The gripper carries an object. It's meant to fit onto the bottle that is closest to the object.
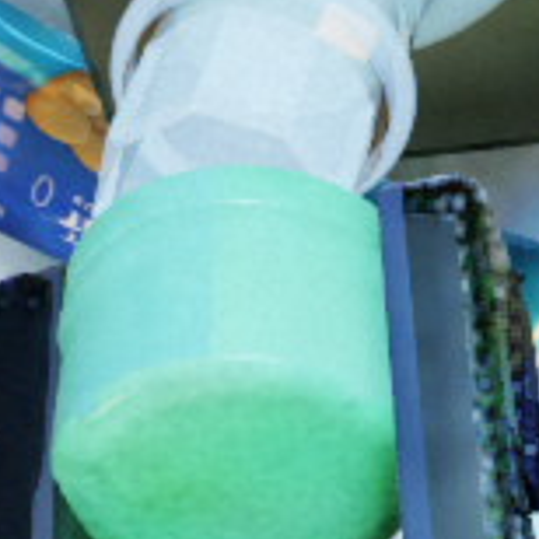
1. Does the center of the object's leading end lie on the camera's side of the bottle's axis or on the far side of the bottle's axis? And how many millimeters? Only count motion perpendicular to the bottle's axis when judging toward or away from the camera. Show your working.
Leading end at (244, 296), bottle at (218, 210)
Gap along the axis ≈ 12.2 mm
Pushed straight on, it lands at (275, 199)
Its miss has a component of 28.5 px towards the camera
Scale that way ≈ 10.28 px/mm
Offset = 28.5 / 10.28 = 2.8 mm
Answer: Camera's side, 2.8 mm

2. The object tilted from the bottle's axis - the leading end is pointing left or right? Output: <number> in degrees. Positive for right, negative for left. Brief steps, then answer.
Leading end at (244, 296)
10 mm back along its center line: (240, 401)
If it were straight, that would be at (216, 386)
The difference has a component of 28.2 px right
At about 14.63 px/mm, that's 28.2 / 14.63 = 1.9 mm
Its tail end leans asin(1.9 / 10) = 11° that way, so its leading end points left
Answer: -11

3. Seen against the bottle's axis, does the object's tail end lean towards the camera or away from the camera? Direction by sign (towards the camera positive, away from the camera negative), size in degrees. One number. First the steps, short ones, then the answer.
If it were straight, the object would be seen about 40° from end-on
It's seen about 46° from end-on
Its tail end leans 46 - 40 = 6° away from the camera, so its leading end points towards the camera
Answer: -6
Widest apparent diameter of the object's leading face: 357 px
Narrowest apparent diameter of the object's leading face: 246 px
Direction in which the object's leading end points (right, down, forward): [0.02, -0.74, 0.67]
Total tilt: 12°
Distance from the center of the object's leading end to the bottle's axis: 4.7 mm
